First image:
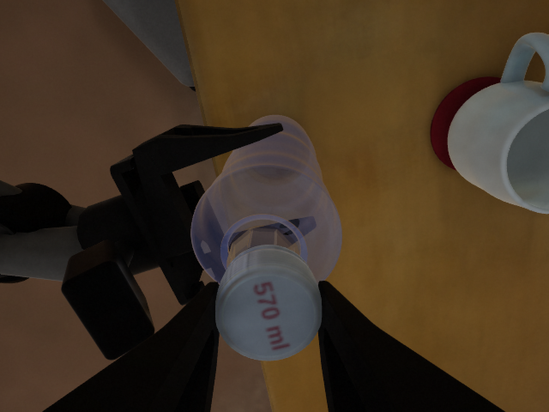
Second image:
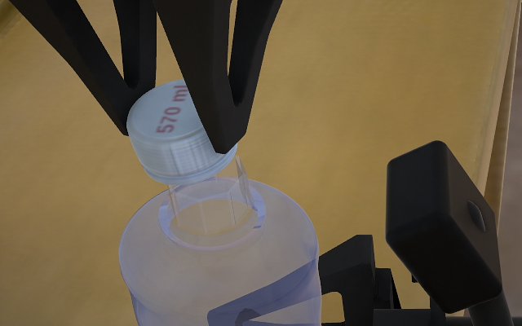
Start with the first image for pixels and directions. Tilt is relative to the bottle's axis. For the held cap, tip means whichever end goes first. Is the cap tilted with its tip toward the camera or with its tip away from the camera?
It's tilted 5.4° with its tip away from the camera.
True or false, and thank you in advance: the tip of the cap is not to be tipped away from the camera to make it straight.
True
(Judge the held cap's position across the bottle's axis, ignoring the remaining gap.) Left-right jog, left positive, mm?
3.0 mm
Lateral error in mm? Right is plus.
3.0 mm
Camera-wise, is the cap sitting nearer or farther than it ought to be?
nearer
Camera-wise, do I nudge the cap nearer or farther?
farther
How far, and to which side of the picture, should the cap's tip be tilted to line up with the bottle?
2.7° to the right
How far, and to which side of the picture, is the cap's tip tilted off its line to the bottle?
2.7° to the left
